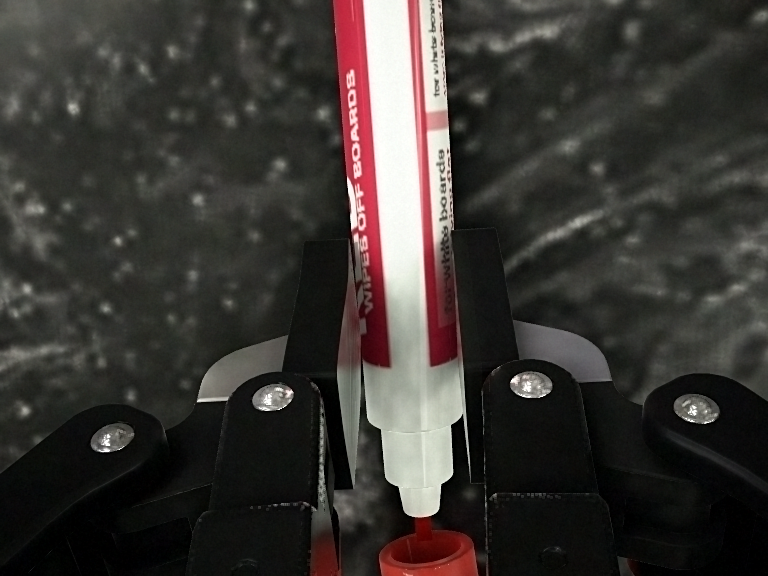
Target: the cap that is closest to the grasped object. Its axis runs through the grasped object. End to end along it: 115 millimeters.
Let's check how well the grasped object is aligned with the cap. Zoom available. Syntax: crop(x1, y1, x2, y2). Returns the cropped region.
crop(270, 306, 540, 576)
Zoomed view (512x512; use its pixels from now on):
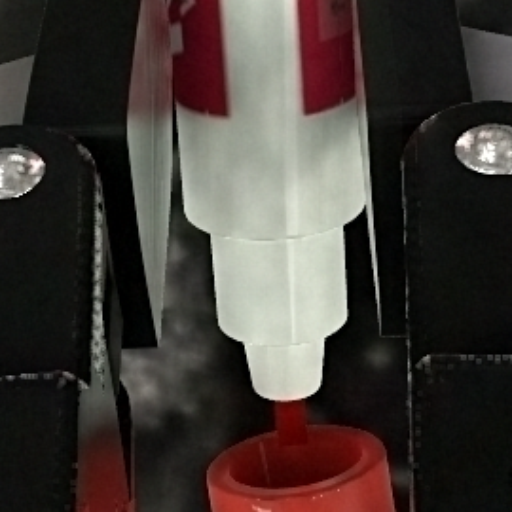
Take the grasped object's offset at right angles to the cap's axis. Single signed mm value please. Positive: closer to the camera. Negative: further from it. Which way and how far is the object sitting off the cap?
-1.6
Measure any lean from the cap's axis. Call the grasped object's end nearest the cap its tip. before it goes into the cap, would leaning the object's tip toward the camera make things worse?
no
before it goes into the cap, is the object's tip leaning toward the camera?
no
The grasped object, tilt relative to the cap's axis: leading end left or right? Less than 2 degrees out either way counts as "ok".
Left
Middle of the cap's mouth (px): (295, 459)
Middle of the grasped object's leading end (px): (291, 438)
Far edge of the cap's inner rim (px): (291, 434)
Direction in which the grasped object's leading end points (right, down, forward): [0.07, 0.97, 0.22]
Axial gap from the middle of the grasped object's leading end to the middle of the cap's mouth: 1.5 mm
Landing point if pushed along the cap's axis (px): (293, 453)
